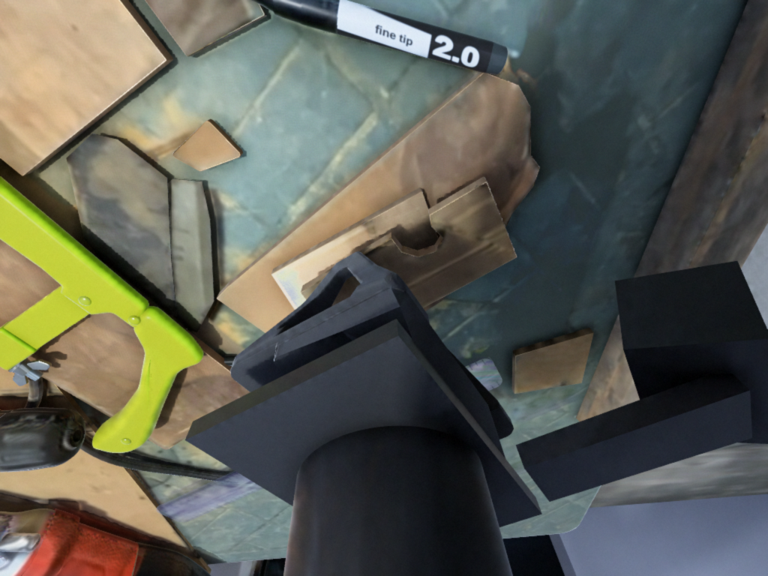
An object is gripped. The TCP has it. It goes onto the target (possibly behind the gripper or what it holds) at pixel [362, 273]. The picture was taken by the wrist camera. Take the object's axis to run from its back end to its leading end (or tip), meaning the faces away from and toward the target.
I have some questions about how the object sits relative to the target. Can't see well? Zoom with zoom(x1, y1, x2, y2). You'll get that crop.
zoom(160, 0, 600, 440)
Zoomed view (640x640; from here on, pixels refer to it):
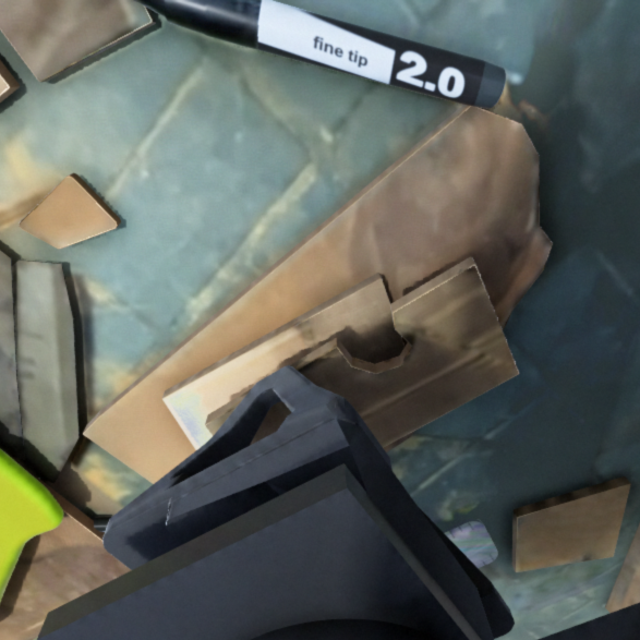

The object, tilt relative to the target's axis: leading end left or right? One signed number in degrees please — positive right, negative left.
-1

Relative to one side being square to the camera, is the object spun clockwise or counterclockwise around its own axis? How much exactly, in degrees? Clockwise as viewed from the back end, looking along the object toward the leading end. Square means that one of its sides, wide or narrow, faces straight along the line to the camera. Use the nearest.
Counterclockwise, 17°

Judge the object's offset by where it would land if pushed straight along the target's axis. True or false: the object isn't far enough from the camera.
True

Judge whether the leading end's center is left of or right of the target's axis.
Right

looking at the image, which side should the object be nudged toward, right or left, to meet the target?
left
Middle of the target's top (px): (294, 397)
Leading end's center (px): (358, 391)
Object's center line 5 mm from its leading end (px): (360, 398)
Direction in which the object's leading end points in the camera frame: [-0.09, -0.55, 0.83]

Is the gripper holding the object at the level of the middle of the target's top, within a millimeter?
No
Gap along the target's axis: 17 mm
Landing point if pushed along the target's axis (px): (352, 368)
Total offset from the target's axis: 26 mm
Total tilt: 1°
